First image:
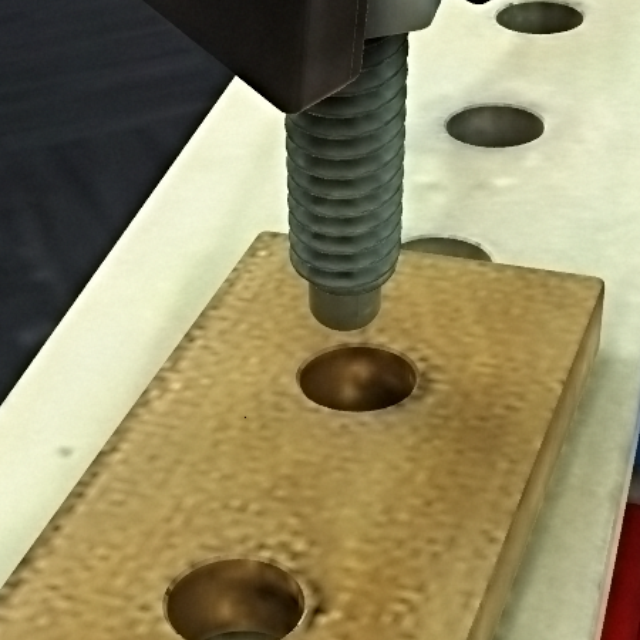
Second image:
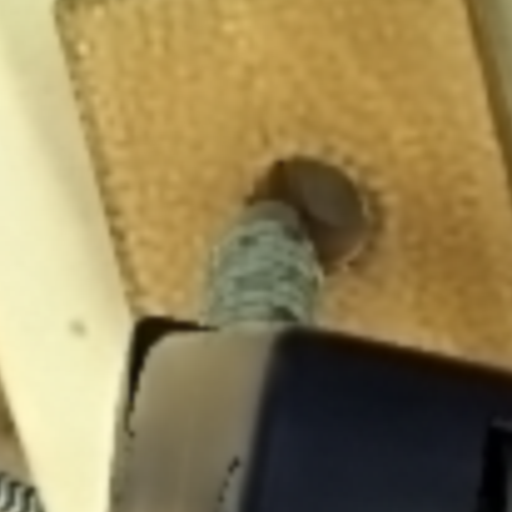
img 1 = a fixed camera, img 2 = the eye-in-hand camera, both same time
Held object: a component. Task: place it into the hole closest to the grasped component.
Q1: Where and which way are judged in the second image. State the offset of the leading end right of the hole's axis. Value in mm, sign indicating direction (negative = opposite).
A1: -2
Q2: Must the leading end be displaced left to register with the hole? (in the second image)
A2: no
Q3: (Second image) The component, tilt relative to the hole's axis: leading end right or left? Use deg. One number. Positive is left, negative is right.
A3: 9.4
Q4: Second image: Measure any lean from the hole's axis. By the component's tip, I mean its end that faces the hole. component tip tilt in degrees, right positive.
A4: -9.4
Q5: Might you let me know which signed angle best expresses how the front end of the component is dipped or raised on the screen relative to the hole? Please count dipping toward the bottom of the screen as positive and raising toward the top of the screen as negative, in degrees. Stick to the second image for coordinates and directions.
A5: -13.0°
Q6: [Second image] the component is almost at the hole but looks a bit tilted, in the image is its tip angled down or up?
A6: its tip is angled up.
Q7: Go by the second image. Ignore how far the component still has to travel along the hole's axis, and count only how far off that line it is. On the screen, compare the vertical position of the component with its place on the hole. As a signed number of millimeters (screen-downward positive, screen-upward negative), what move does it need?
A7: +1 mm
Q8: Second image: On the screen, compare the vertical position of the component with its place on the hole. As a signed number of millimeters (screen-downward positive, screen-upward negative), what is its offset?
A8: -1 mm
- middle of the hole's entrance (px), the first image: (357,376)
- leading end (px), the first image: (344,306)
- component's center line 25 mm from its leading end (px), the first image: (345,121)
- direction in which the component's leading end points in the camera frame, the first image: [0.05, 0.61, 0.79]
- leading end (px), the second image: (270,231)
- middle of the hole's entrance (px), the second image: (305,219)
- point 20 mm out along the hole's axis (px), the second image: (259,280)
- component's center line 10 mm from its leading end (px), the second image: (263,286)
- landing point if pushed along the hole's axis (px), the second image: (287,210)
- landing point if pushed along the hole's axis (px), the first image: (346,367)
